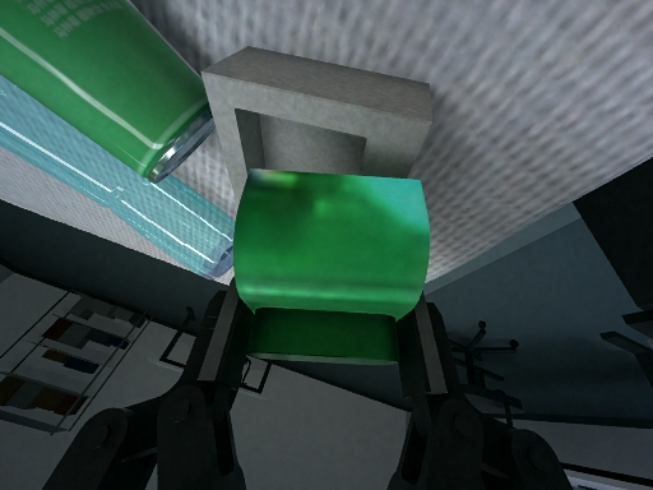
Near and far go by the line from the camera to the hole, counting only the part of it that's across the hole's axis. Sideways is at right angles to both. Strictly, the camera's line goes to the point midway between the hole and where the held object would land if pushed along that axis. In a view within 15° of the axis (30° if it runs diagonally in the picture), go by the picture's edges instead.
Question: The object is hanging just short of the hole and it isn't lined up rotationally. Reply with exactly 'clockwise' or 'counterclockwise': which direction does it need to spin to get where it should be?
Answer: clockwise
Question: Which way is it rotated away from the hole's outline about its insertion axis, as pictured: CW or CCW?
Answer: CCW
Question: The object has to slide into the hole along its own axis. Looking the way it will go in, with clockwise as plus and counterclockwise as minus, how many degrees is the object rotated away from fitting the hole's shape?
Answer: -3°
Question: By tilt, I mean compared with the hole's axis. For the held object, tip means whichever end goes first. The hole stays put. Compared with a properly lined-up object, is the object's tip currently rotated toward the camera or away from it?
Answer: The tip is rotated 4° toward the camera.
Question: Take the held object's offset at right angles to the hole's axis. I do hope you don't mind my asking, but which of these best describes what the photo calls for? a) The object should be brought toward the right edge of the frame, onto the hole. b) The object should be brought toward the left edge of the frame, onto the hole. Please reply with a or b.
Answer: b
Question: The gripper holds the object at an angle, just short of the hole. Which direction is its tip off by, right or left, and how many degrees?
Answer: Left, 13 degrees
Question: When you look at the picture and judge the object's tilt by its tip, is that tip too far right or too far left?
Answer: The tip is too far left.
